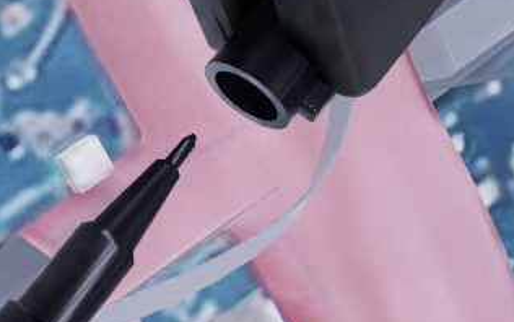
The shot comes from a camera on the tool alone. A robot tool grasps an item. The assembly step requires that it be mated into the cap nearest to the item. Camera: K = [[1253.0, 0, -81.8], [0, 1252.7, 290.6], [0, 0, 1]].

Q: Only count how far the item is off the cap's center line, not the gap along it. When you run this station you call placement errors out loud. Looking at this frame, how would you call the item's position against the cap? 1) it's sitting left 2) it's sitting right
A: 1
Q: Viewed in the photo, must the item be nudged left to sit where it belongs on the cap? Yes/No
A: No
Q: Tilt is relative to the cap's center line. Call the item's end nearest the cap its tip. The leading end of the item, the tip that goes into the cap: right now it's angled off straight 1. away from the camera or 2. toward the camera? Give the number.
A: 2
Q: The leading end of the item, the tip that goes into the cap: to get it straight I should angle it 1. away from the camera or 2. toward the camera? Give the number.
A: 1
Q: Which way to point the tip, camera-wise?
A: Away from the camera.
